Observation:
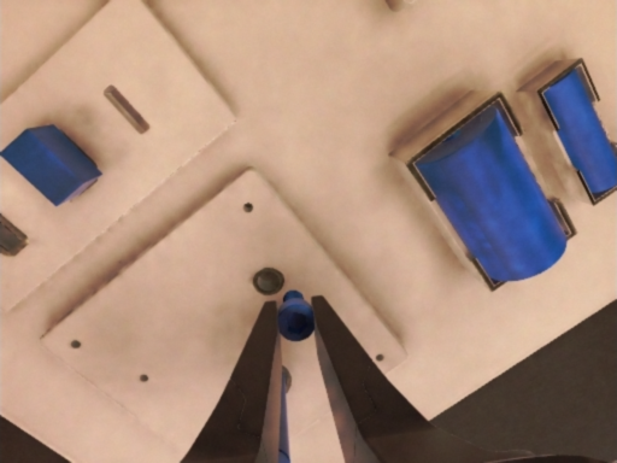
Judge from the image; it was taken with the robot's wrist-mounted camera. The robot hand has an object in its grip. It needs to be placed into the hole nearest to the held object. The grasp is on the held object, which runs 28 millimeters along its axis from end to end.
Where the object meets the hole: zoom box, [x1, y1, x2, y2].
[220, 240, 350, 370]
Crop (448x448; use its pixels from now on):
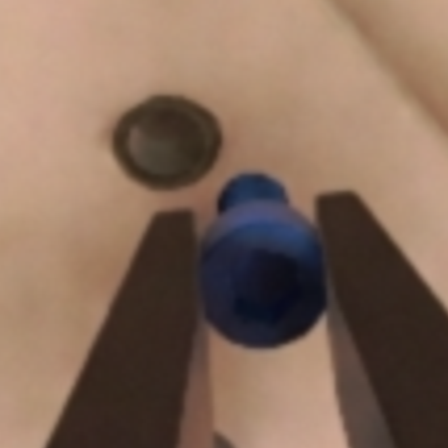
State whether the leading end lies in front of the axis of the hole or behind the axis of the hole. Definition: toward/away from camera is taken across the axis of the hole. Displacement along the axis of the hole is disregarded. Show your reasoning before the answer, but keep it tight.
Leading end at (253, 205), hole at (167, 144)
Gap along the axis ≈ 3.4 mm
Pushed straight in, it lands at (251, 191)
Its miss has a component of 53.9 px away from the viewer
Scale that way ≈ 7.59 px/mm
Offset = 53.9 / 7.59 = 7.1 mm
So: behind
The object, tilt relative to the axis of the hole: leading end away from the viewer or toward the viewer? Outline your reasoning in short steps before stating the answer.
If it were straight, the object would be seen about 30° from end-on
It's seen about 16° from end-on
Its tail end leans 30 - 16 = 14° toward the viewer, so its leading end points away from the viewer
So: away
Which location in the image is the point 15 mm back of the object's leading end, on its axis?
(259, 244)
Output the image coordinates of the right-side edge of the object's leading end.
(288, 202)
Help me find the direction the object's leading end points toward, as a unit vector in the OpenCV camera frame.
[-0.08, -0.10, 0.99]
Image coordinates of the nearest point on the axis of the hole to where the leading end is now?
(167, 157)
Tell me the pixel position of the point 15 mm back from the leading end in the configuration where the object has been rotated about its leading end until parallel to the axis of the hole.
(262, 276)
